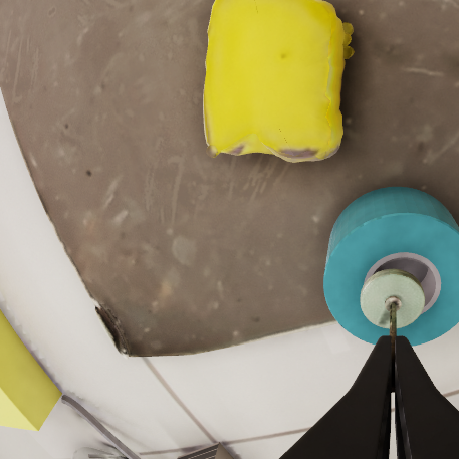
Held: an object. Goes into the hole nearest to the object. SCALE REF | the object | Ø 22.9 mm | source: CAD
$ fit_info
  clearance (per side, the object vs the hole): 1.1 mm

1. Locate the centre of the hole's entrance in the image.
[402, 287]
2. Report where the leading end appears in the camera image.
[392, 296]
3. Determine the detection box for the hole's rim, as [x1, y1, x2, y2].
[368, 257, 435, 315]
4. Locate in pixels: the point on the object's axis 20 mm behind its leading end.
[395, 328]
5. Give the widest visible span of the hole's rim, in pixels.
67 px
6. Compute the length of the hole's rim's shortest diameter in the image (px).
57 px
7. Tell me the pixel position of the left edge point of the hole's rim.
[369, 293]
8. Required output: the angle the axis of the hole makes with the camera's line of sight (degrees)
32°
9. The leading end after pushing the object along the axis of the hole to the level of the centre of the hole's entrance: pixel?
[390, 288]
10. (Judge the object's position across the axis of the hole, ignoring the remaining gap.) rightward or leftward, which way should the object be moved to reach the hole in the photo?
rightward
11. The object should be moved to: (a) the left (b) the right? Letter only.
b
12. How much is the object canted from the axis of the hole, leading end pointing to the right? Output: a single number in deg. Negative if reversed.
1
